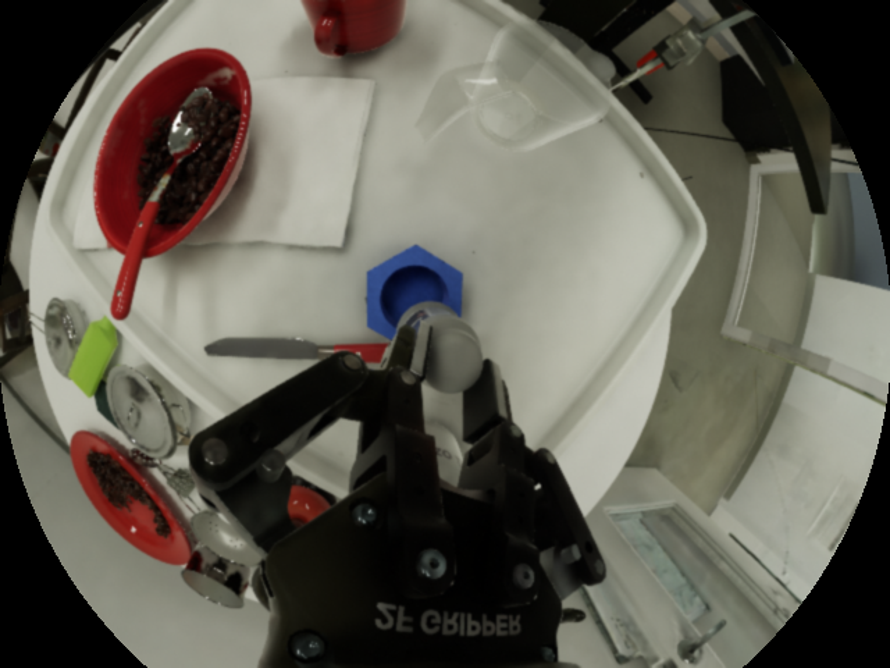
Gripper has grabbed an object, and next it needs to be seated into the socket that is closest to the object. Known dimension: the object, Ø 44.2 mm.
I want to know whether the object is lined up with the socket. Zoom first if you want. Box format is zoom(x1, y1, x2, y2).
zoom(310, 190, 530, 410)
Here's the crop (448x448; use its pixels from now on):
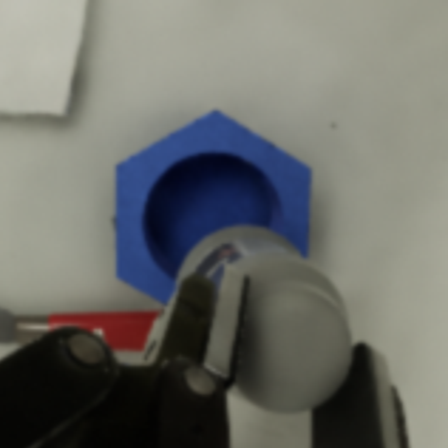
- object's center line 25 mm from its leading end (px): [257, 310]
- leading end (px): [243, 293]
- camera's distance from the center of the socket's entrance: 20.0 cm
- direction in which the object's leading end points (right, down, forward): [-0.20, -0.19, 0.96]
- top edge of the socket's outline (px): [212, 151]
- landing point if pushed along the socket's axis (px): [242, 290]

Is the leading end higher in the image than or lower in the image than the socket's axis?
lower
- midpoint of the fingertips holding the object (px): [282, 336]

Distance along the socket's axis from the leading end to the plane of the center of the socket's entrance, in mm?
Can't tell exactly when looking along the axis: roughly 0 to 20 mm. A side view would settle it.

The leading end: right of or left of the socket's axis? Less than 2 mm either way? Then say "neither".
right

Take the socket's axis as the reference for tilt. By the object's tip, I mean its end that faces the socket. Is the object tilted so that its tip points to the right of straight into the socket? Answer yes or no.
no

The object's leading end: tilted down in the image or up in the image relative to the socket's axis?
down

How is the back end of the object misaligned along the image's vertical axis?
Tilted up
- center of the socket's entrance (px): [213, 222]
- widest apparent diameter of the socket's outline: 141 px
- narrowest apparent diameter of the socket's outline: 138 px
